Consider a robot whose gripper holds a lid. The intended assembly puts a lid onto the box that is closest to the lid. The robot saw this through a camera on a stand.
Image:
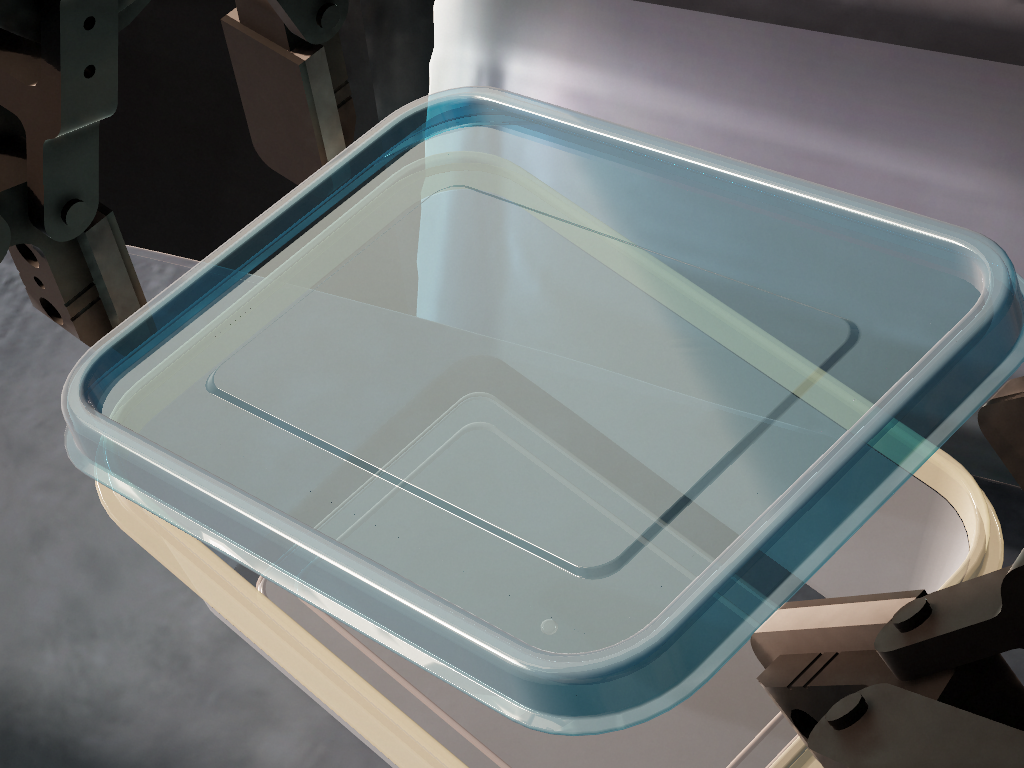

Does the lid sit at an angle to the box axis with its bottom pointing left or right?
Right

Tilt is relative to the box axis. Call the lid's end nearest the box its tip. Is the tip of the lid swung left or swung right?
It's swung right.

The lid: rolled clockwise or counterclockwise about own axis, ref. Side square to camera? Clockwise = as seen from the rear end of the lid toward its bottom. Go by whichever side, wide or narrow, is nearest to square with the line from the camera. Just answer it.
Counterclockwise

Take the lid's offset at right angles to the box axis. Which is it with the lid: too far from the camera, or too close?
Too close to the camera, 0.7 mm.

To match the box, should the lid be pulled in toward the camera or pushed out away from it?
Pushed out

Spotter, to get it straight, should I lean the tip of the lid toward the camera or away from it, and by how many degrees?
Away from the camera, 16°

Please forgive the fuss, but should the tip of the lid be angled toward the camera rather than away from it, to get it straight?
No

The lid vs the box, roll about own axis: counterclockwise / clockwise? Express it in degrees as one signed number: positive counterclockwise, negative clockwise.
+1
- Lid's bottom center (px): (521, 373)
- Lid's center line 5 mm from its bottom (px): (512, 350)
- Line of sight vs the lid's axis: 53 degrees
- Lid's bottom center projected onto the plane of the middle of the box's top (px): (531, 477)
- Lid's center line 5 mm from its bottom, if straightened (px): (519, 355)
